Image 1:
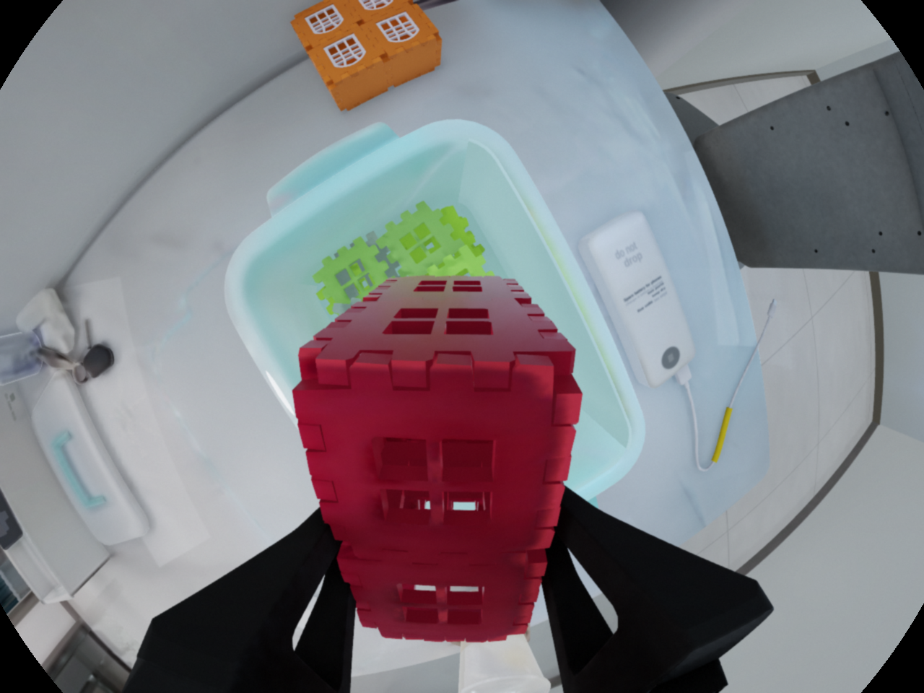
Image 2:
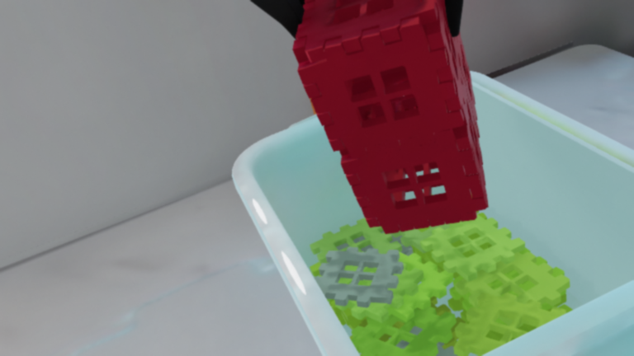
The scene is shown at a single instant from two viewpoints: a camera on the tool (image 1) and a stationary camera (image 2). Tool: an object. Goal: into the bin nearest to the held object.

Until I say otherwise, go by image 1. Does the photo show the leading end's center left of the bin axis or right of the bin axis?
right
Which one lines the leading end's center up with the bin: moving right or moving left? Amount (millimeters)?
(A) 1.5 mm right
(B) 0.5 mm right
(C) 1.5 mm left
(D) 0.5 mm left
C
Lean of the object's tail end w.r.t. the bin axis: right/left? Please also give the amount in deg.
5° left
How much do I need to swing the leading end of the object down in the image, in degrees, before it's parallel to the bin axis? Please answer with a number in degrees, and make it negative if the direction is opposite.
10
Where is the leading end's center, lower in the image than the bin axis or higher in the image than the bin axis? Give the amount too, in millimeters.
0.3 mm higher
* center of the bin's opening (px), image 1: (447, 374)
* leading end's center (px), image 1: (451, 382)
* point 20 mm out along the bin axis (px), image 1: (449, 384)
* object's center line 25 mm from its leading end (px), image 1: (449, 407)
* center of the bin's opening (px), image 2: (429, 180)
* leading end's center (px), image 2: (427, 153)
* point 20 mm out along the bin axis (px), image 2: (423, 148)
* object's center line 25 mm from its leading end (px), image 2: (414, 115)
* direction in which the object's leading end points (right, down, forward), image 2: [0.35, 0.70, 0.62]
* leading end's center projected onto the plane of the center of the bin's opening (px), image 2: (432, 180)
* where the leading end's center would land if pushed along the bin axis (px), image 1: (450, 373)
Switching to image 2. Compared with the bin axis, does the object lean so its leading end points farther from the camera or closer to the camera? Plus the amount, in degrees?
9° farther
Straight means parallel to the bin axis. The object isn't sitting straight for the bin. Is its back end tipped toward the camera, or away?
Toward
